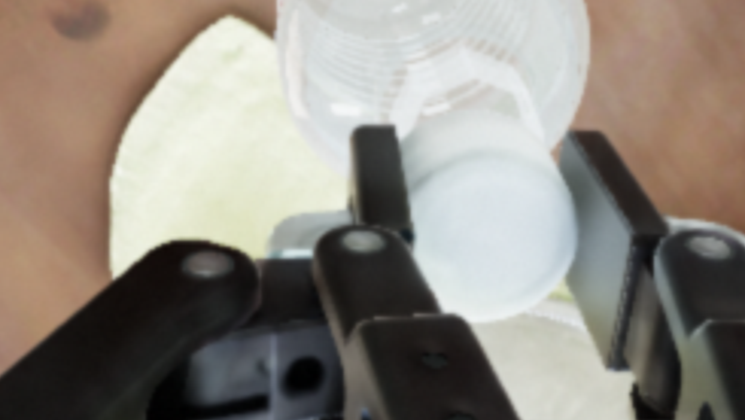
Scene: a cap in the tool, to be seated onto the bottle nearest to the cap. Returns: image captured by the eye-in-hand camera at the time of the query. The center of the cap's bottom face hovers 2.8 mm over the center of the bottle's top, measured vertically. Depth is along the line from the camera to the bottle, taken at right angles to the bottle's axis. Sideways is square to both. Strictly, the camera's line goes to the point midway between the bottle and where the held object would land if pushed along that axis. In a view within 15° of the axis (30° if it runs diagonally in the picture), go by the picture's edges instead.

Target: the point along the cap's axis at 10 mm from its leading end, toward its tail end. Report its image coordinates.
(476, 221)

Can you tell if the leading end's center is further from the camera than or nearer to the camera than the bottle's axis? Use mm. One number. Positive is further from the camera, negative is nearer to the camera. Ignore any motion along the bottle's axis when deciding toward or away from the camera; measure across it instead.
+7

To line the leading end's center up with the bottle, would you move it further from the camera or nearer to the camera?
Nearer

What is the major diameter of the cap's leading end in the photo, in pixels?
183

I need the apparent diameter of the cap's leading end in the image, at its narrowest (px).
163

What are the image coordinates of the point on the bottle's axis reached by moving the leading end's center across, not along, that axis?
(474, 147)

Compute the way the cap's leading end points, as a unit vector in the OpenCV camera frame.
[-0.04, -0.36, 0.93]

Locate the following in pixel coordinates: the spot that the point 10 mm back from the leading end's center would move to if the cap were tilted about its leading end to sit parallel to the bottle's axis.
(476, 221)

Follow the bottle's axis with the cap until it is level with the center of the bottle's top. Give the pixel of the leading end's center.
(463, 187)

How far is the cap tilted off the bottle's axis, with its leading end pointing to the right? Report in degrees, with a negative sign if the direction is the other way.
0

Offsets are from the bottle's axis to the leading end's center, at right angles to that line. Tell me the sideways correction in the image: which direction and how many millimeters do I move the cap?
Right, 4 mm

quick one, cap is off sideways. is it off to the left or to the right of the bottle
to the left

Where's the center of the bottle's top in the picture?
(472, 140)

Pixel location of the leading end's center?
(466, 194)
